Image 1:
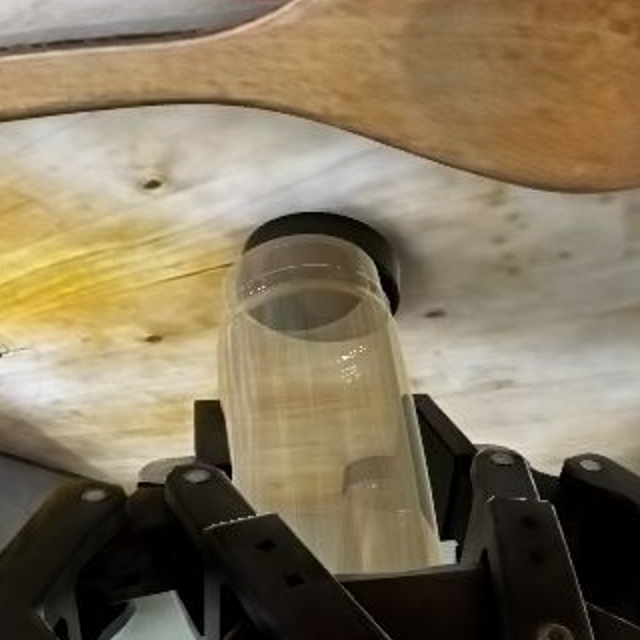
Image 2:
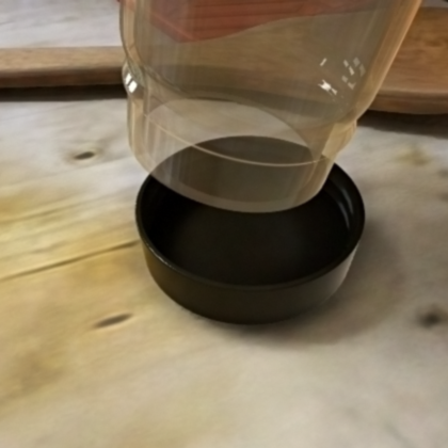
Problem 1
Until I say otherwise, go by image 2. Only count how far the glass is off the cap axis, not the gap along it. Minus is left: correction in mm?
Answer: 4.5 mm

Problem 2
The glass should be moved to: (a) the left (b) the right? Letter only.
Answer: b

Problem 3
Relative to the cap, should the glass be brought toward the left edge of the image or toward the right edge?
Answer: It should be brought toward the right edge.

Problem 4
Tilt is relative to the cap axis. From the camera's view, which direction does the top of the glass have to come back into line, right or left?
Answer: Left

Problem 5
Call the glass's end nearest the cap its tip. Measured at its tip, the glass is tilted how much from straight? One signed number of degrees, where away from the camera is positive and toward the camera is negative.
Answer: -2°

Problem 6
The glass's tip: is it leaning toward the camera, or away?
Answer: toward

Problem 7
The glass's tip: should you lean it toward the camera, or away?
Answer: away

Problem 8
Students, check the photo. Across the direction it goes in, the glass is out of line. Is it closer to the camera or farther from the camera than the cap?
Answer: Farther

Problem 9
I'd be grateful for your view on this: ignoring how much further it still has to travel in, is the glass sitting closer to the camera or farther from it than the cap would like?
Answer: farther
